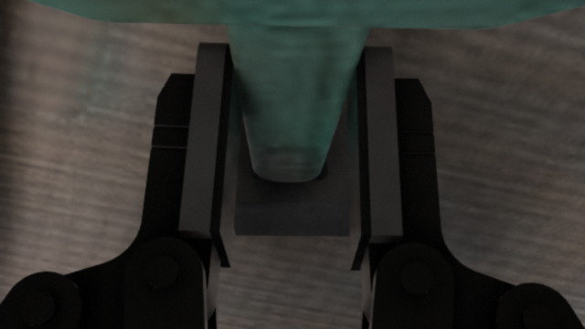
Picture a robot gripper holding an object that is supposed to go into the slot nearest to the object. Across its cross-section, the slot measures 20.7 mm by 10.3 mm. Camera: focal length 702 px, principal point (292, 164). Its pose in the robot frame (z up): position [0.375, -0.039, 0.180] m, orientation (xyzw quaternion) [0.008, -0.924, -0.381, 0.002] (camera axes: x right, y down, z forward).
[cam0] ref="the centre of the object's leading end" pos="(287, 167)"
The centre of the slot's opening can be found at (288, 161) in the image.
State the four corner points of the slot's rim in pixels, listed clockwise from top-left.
(250, 143), (327, 144), (327, 180), (249, 179)
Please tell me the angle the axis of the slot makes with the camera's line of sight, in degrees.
20°
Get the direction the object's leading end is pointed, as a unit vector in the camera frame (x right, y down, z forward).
[-0.03, 0.34, 0.94]
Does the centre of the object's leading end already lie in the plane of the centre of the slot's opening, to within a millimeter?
Yes
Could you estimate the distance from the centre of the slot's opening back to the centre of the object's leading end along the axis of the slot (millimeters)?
0 mm
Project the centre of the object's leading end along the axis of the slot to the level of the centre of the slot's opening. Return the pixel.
(287, 167)
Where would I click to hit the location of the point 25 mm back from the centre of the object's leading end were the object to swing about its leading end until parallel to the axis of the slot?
(288, 131)
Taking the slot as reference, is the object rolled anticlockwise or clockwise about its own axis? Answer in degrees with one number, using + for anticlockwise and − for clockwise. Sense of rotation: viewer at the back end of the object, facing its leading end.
-1
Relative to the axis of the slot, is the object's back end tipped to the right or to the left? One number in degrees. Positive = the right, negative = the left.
1
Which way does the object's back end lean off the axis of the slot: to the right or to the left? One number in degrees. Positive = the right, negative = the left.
1
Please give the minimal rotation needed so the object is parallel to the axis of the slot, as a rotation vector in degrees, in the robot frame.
[0, 0, 1]
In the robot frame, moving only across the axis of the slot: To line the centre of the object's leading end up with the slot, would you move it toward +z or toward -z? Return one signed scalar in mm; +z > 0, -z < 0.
-2
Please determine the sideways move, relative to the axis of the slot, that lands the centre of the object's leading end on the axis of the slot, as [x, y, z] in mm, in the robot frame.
[-0.3, -0.7, -1.5]
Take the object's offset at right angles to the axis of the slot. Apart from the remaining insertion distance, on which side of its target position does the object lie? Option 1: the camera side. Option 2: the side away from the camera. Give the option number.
1
